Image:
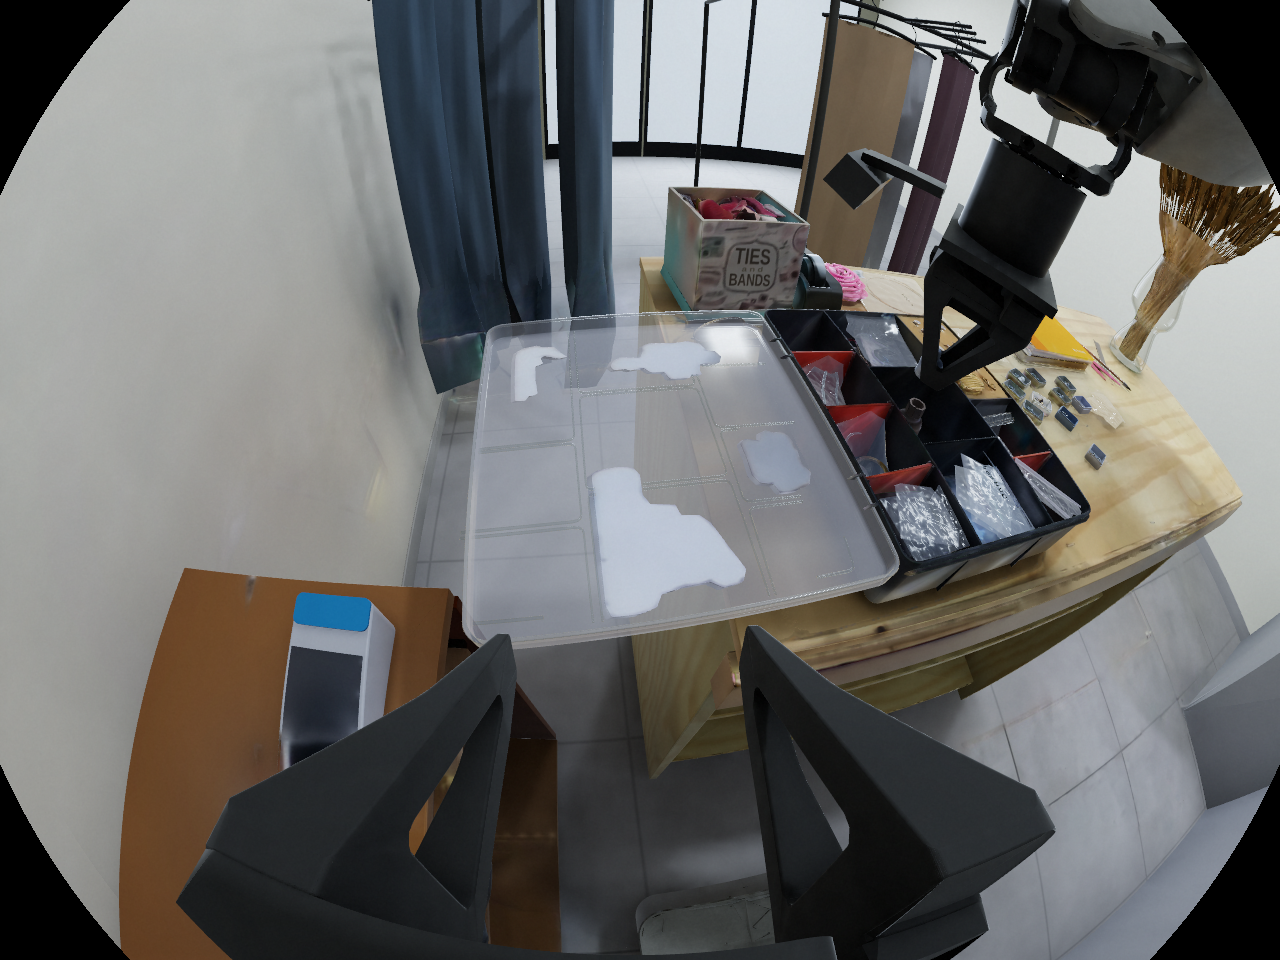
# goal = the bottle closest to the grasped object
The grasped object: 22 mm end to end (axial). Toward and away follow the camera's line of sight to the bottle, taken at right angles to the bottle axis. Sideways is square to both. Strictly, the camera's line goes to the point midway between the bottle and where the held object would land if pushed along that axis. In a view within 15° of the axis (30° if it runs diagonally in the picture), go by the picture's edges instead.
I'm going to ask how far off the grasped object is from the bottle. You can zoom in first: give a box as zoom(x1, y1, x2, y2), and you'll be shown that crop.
zoom(870, 350, 970, 450)
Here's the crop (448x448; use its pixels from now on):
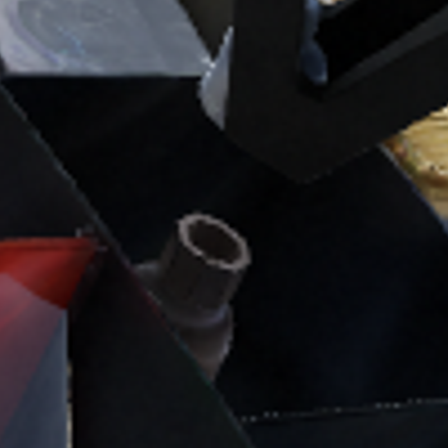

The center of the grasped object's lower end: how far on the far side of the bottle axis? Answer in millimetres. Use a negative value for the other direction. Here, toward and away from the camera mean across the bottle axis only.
1.4

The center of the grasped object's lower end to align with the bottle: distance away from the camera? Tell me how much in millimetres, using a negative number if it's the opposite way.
-1.4
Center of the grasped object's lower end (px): (250, 112)
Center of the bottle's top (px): (214, 241)
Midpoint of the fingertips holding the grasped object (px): (268, 120)
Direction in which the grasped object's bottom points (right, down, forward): [0.02, 0.60, 0.80]
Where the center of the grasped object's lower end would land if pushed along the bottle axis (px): (194, 224)
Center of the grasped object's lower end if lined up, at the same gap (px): (271, 130)
